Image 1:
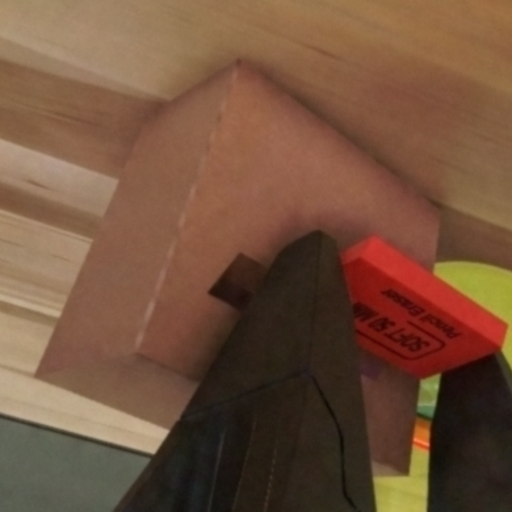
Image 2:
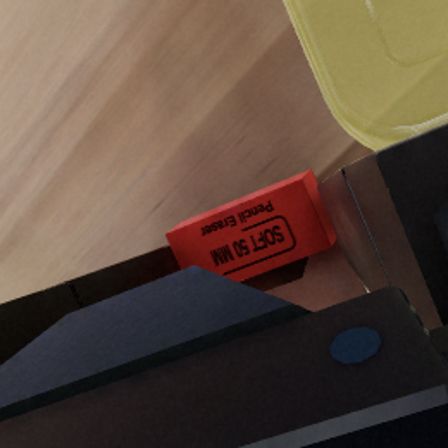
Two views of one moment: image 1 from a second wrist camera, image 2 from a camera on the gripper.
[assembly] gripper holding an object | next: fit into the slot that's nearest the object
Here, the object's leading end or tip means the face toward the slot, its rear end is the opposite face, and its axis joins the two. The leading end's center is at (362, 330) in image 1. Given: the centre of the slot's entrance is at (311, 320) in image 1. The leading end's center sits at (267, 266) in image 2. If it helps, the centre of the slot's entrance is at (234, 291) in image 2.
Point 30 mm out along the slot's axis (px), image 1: (434, 292)
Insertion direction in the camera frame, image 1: [-0.71, 0.31, 0.63]
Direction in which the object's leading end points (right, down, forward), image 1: [-0.73, 0.47, 0.50]
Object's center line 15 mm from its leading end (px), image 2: (245, 218)
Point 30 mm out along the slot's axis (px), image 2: (187, 201)
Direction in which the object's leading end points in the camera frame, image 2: [0.41, 0.91, 0.07]
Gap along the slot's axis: 2 mm
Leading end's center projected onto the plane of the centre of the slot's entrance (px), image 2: (270, 273)
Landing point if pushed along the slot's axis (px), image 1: (353, 332)
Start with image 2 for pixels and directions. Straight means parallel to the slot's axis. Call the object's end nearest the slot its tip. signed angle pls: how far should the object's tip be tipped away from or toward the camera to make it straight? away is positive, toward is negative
+11°
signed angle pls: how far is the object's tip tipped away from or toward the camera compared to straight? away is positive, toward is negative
-11°
